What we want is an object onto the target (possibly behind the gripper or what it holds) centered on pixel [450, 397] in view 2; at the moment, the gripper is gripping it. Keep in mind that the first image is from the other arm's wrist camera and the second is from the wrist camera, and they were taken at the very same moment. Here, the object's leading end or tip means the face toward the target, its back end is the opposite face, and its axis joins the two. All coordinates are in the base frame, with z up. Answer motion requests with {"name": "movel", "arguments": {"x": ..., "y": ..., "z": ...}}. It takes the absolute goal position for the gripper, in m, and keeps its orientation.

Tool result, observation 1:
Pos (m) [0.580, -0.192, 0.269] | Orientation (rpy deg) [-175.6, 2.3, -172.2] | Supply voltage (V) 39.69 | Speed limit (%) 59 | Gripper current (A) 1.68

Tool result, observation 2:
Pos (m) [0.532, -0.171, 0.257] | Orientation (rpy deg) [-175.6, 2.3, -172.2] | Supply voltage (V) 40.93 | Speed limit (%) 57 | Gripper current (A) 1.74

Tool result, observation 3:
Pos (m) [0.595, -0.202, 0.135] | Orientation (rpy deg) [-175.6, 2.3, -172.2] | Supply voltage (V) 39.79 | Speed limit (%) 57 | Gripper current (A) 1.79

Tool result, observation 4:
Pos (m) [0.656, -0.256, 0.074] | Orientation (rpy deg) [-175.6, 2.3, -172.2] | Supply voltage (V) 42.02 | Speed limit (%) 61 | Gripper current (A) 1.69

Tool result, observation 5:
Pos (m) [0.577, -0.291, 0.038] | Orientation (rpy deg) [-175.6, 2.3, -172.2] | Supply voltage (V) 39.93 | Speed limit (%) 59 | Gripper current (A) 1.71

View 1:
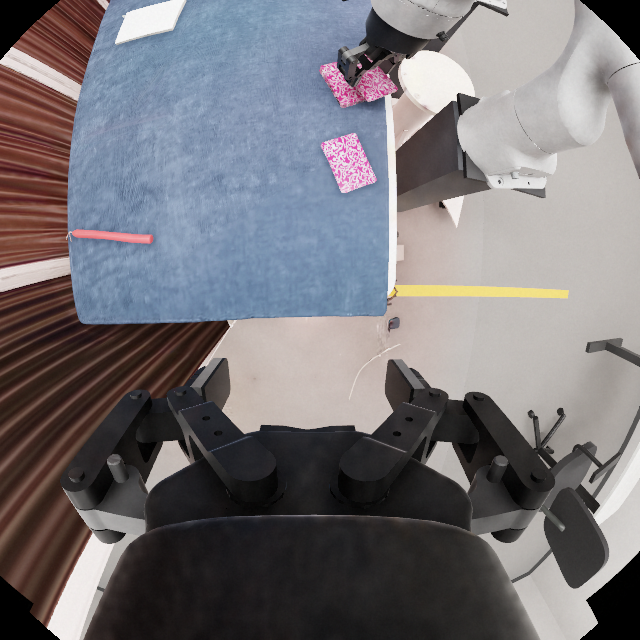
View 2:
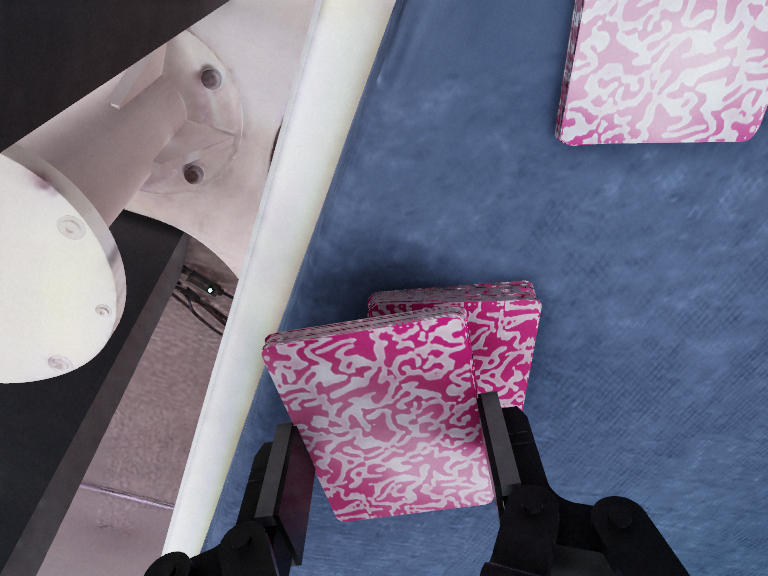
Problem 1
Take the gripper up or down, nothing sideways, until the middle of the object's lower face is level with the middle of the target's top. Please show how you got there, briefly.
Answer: Now at [0.577, -0.291, 0.038]
Move by [0.000, 0.000, -0.024]
x: 0.577 + 0.000 = 0.577
y: -0.291 + 0.000 = -0.291
z: 0.038 - 0.024 = 0.014
Answer: {"name": "movel", "arguments": {"x": 0.577, "y": -0.291, "z": 0.014}}

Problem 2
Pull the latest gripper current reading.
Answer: 1.71 A
